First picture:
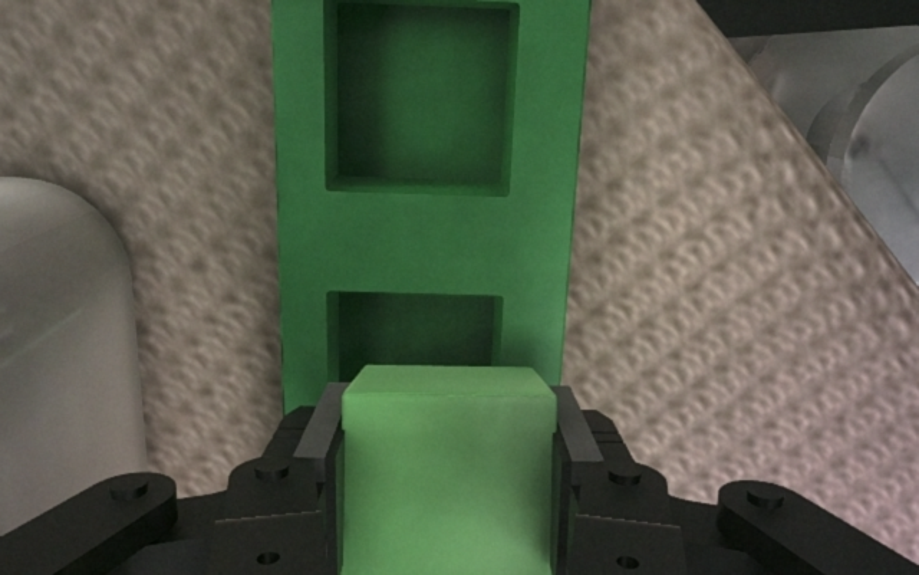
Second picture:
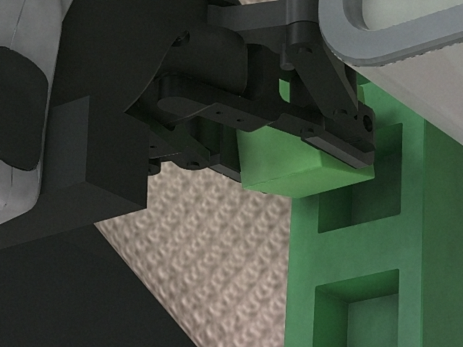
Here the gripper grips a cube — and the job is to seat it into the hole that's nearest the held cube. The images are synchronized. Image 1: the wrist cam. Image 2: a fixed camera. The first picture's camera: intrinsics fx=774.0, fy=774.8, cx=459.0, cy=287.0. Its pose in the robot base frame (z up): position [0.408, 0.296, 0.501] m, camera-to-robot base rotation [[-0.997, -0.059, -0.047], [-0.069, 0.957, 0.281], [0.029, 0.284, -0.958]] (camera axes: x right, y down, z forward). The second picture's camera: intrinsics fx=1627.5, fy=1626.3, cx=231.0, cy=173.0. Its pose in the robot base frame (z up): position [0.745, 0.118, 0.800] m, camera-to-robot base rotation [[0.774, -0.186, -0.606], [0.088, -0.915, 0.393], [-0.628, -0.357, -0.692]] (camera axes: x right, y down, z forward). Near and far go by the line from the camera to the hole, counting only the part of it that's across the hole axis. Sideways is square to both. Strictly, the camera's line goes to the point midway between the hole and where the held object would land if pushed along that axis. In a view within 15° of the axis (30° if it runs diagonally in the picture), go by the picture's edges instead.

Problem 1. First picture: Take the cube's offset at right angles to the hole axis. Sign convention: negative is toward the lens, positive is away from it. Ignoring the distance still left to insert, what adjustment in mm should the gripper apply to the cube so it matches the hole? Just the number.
-13

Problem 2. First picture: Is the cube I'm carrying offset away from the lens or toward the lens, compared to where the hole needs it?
It's offset away from the lens.

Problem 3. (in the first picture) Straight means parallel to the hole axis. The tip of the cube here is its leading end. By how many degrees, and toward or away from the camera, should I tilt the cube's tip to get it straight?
15.0 degrees, toward the camera.

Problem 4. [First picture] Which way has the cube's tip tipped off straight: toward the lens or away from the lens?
Away from the lens, by 15.0°.
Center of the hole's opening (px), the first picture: (413, 375)
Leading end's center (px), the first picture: (447, 449)
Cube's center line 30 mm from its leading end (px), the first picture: (448, 490)
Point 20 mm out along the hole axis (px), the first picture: (410, 415)
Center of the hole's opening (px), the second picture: (359, 178)
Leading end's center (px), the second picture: (330, 143)
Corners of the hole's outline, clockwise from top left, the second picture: (321, 144), (402, 122), (400, 214), (317, 233)
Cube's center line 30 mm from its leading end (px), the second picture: (284, 132)
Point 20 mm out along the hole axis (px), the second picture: (328, 159)
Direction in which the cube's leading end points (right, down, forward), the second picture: [0.61, 0.11, 0.79]
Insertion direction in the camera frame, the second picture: [0.63, 0.36, 0.69]
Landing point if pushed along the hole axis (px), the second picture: (344, 151)
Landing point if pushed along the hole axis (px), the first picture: (447, 430)

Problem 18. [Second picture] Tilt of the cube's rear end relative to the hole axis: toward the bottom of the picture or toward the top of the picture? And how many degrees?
Down, 11.0°

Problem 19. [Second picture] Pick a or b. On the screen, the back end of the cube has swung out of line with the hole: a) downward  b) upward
a
